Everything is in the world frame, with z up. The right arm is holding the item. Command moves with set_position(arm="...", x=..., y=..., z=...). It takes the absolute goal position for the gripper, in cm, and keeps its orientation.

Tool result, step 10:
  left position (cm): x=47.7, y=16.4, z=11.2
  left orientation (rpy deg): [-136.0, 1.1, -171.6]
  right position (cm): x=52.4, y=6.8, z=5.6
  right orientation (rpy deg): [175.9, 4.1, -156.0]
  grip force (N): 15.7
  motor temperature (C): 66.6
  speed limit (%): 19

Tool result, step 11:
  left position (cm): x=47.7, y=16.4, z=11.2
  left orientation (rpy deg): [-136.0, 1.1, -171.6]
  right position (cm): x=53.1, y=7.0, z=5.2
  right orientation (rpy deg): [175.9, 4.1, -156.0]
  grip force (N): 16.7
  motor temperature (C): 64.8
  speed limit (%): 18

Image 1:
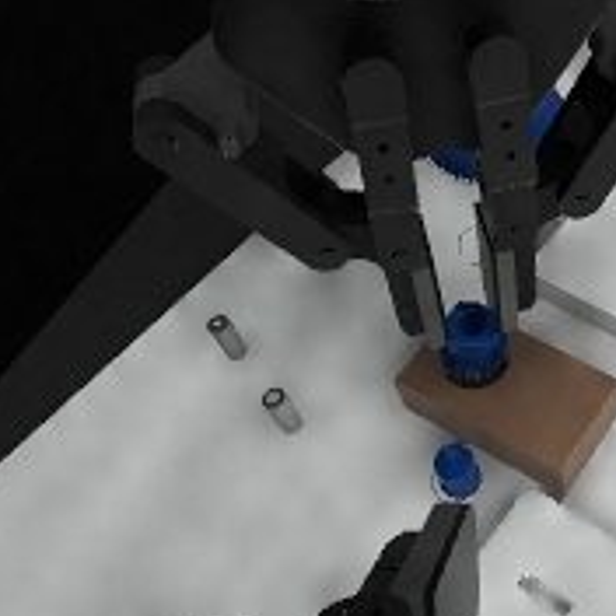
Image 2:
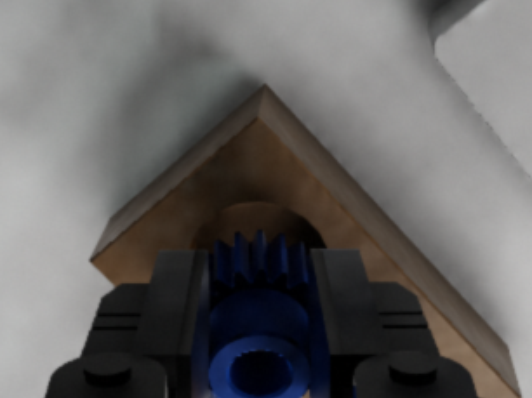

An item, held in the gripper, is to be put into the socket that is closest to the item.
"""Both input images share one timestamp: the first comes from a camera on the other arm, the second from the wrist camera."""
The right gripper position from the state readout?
x=53.1, y=7.0, z=5.2
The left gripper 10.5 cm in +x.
set_position(arm="left", x=58.2, y=16.4, z=11.2)
